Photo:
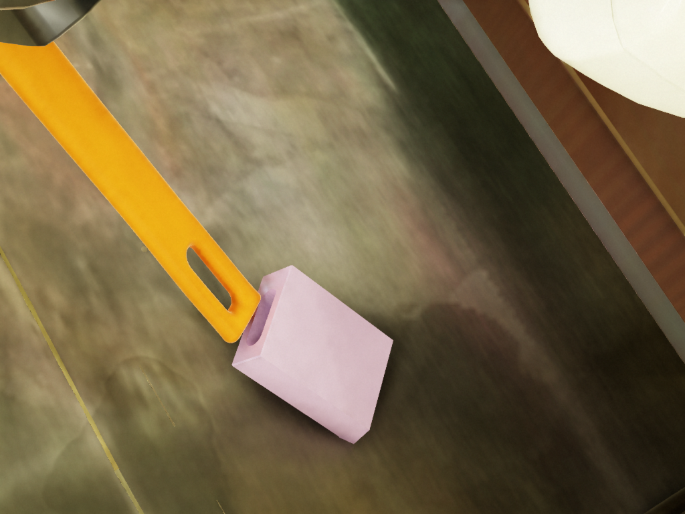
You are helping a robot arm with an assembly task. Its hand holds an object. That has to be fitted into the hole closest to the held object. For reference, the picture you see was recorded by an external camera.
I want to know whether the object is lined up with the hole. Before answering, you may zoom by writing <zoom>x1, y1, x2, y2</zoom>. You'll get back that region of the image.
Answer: <zoom>60, 140, 330, 410</zoom>
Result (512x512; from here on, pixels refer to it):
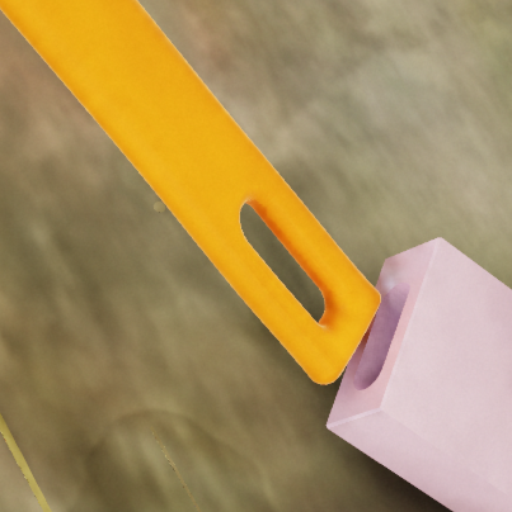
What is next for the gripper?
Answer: Tilt the object's back end 14° down in the image and 3° farther from the camera, pivoting on its leading end. Shift the object 4 mm up in the image and 1 mm closer to the camera. Then push it straight in.
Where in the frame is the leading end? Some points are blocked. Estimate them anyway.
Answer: (353,344)
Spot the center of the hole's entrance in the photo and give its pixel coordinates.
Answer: (381,335)
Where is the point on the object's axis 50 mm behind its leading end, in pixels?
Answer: (178,131)
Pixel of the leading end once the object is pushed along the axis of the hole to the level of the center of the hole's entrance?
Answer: (365,352)
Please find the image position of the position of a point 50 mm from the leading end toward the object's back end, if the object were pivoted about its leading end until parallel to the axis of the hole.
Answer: (121,184)
